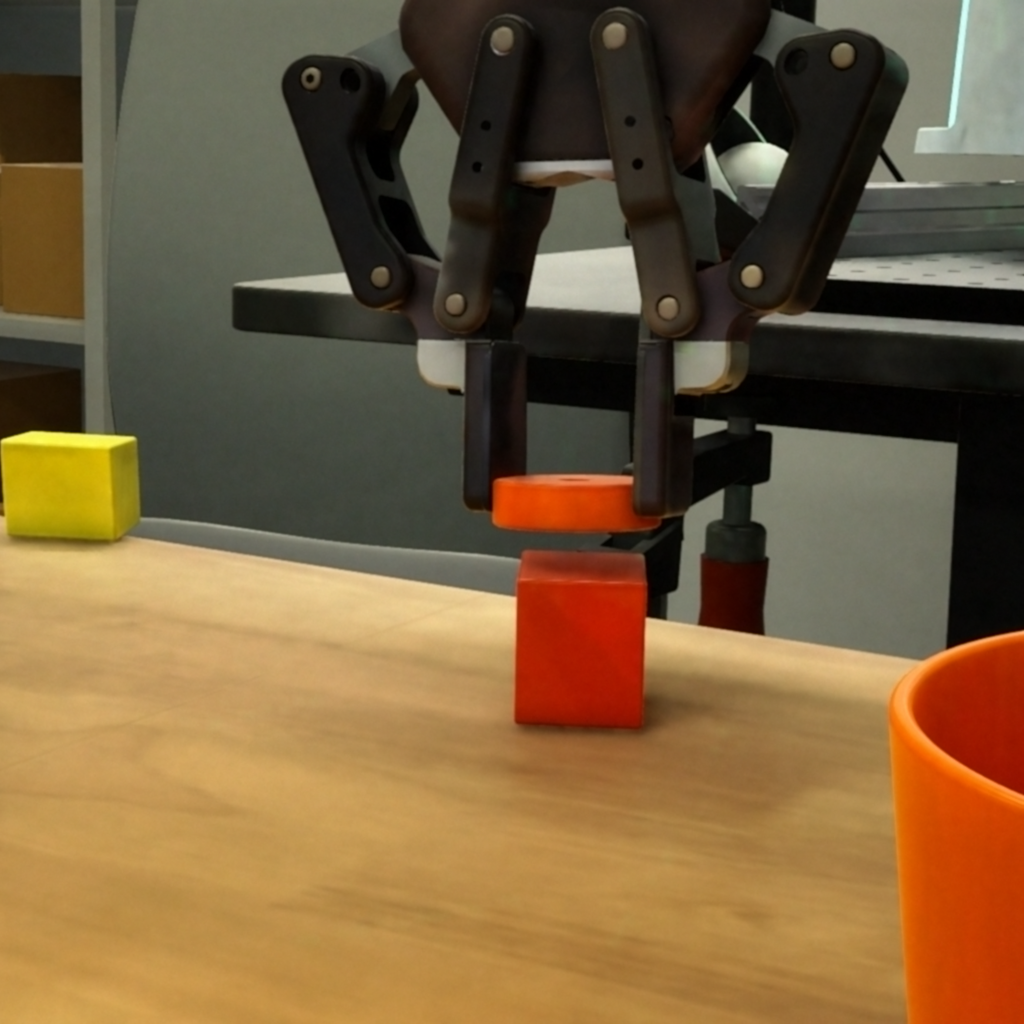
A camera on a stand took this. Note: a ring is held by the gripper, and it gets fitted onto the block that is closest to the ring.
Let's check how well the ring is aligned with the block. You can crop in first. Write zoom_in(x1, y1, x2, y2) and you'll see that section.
zoom_in(410, 430, 680, 700)
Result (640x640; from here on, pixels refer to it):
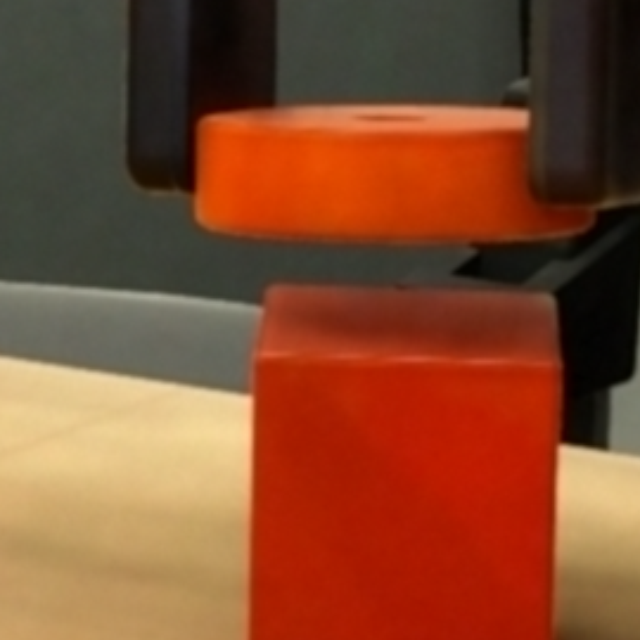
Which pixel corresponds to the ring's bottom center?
[395, 225]
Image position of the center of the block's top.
[409, 320]
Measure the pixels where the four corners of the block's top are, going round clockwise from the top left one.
[265, 279], [556, 289], [564, 364], [251, 353]
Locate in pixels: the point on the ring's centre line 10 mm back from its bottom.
[396, 118]
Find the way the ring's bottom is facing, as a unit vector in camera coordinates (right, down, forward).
[-0.01, 1.00, 0.08]
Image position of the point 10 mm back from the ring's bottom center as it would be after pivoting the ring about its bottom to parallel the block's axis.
[399, 119]
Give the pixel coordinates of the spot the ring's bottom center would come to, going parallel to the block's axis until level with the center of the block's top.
[392, 323]
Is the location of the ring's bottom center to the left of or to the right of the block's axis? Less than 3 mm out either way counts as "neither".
neither
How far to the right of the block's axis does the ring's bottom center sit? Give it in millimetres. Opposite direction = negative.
-2
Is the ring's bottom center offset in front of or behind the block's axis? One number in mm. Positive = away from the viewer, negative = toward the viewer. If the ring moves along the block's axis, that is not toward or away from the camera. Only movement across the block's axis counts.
-2
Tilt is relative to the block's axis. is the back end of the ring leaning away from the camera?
yes
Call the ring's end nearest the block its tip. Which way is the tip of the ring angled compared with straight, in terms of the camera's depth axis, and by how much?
Toward the camera, 6°
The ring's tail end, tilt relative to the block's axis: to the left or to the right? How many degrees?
left, 1°
